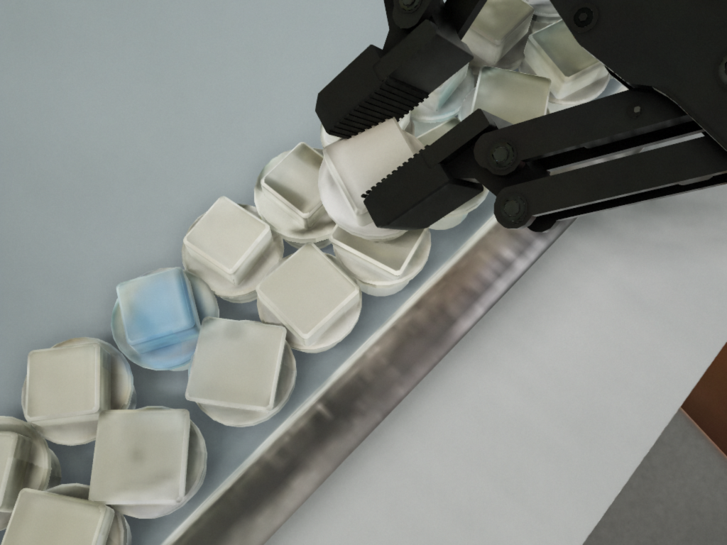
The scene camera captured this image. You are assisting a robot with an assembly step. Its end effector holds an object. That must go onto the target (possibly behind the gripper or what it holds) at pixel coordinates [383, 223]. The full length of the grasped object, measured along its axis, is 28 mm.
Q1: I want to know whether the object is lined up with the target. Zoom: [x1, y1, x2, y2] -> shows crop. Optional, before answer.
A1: [280, 100, 500, 320]
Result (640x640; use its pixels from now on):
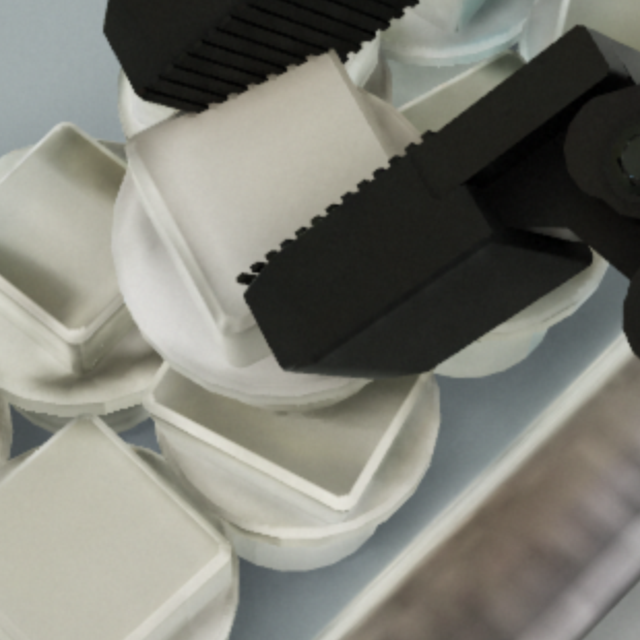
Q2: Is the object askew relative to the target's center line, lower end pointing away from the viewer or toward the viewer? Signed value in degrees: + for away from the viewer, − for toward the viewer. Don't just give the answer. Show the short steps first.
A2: If it were straight, the object would be seen about 28° from end-on
It's seen about 19° from end-on
Its top leans 28 - 19 = 9° toward the viewer, so its lower end points away from the viewer
Final answer: 9
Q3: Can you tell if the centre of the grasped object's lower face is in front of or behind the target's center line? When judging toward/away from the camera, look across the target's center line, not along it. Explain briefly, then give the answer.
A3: Lower end at (292, 307), target at (300, 360)
Gap along the axis ≈ 1.9 mm
Pushed straight on, it lands at (291, 317)
Its miss has a component of 42.0 px away from the viewer
Scale that way ≈ 10.22 px/mm
Offset = 42.0 / 10.22 = 4.1 mm
Final answer: Behind
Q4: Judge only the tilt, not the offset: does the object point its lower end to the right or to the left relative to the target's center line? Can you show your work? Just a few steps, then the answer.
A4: Lower end at (292, 307)
20 mm back along its center line: (281, 224)
If it were straight, that would be at (297, 187)
The difference has a component of 13.8 px to the left
At about 12.85 px/mm, that's 13.8 / 12.85 = 1.1 mm
Its top leans asin(1.1 / 20) = 3° that way, so its lower end points to the right
Final answer: Right
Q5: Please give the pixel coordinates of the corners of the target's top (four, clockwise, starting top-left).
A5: (254, 216), (463, 319), (349, 513), (134, 401)
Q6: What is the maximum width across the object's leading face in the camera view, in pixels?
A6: 225 px
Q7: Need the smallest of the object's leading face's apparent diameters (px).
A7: 212 px
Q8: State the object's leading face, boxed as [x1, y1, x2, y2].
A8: [180, 202, 404, 415]
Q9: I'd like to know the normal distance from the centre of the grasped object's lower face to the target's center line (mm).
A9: 4.2 mm
